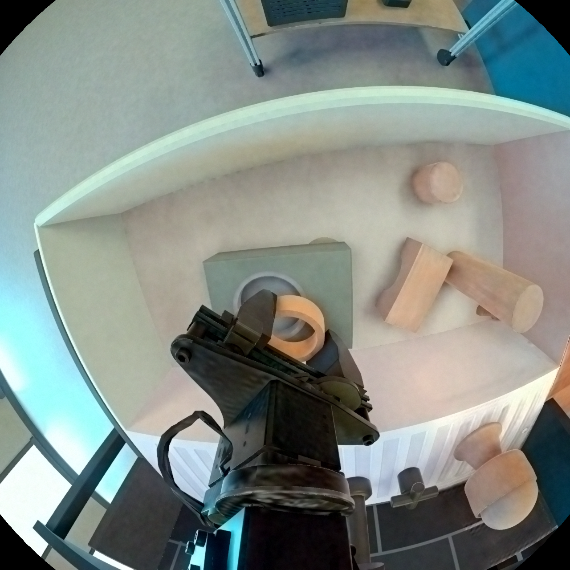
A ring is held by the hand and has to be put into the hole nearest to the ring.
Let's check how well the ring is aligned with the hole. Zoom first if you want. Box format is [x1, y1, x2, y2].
[180, 220, 350, 390]
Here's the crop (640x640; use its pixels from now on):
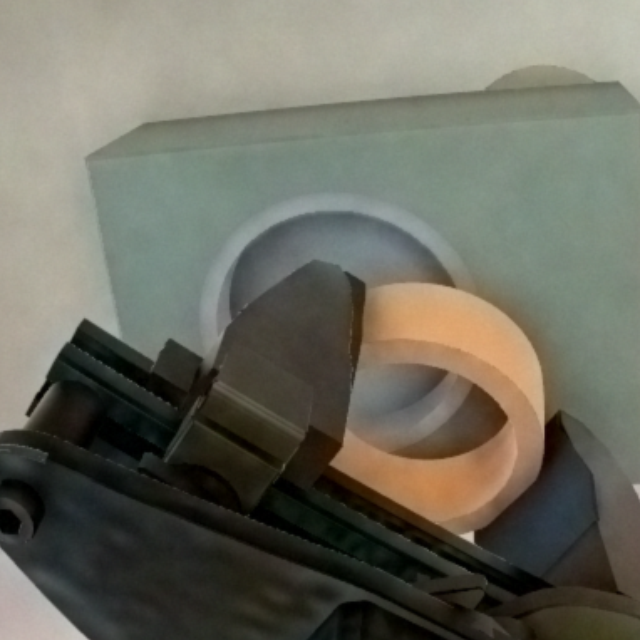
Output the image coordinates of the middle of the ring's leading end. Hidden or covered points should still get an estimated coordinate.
(420, 387)
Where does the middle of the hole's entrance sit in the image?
(339, 332)
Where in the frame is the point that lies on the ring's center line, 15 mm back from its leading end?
(410, 446)
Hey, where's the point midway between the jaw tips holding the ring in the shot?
(416, 399)
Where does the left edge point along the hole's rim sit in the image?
(218, 300)
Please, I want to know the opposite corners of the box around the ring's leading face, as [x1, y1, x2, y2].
[299, 282, 542, 477]
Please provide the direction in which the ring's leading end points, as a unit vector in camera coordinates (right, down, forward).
[0.11, -0.48, 0.87]
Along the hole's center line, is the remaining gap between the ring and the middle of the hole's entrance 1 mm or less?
No
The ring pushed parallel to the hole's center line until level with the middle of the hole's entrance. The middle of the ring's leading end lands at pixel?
(424, 358)
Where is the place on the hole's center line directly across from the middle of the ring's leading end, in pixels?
(329, 360)
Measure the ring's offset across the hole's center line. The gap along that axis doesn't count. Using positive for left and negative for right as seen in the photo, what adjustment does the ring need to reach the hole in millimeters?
+15.7 mm
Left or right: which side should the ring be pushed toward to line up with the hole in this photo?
left
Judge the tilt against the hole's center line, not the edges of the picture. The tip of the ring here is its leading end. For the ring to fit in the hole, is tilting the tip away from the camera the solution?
Yes
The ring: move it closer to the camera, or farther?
Closer
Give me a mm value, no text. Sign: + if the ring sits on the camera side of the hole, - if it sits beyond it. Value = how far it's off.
-0.7
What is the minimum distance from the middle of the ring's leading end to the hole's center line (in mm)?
15.7 mm
